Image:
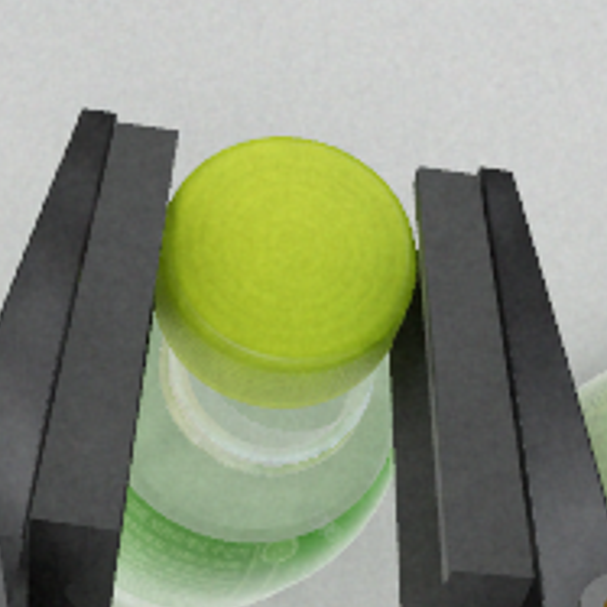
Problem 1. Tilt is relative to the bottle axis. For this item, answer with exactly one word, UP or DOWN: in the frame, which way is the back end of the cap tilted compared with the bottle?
UP

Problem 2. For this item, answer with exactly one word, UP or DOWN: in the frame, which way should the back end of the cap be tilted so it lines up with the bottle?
DOWN

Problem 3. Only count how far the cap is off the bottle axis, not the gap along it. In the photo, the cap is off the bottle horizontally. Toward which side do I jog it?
The right side

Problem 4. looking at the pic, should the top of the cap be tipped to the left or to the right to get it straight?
right

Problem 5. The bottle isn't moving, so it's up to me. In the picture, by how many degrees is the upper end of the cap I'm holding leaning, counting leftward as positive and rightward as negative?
6°
